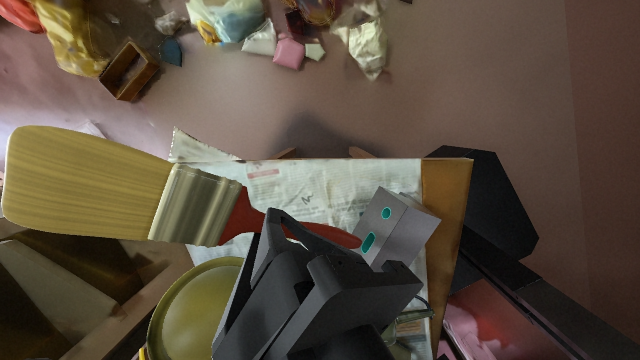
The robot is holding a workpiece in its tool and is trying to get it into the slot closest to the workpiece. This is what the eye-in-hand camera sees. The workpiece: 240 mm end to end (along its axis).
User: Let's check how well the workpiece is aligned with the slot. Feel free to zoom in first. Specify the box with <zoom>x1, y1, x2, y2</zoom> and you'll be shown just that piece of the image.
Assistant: <zoom>300, 200, 400, 300</zoom>
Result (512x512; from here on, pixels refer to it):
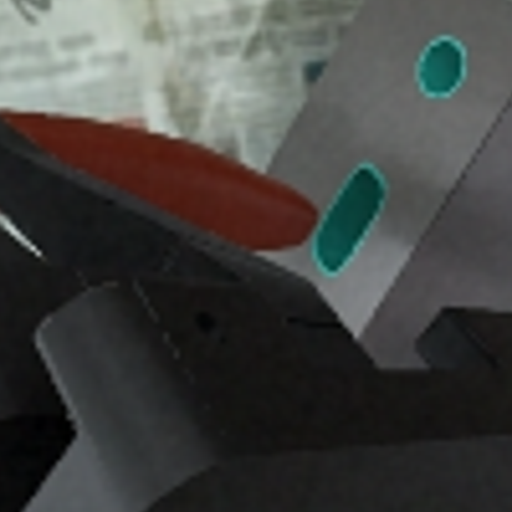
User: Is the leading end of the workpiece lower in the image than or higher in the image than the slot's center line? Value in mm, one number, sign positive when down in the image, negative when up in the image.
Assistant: 3.1
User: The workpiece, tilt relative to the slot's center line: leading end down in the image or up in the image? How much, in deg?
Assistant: up, 2°
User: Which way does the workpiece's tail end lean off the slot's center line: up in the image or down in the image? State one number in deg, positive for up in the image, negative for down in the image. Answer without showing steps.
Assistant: -2
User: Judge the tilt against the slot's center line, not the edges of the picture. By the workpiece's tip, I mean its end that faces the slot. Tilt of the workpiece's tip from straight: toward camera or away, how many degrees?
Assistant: Away, 7°
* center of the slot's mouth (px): (348, 219)
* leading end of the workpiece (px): (312, 225)
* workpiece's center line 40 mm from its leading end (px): (169, 195)
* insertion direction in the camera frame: [0.86, 0.33, 0.38]
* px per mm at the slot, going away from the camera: 3.2
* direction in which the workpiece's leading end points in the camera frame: [0.81, 0.32, 0.50]
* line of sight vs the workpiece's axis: 43°
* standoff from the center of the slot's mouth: 7.9 mm
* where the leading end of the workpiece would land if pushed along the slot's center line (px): (340, 232)
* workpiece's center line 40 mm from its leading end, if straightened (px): (157, 185)
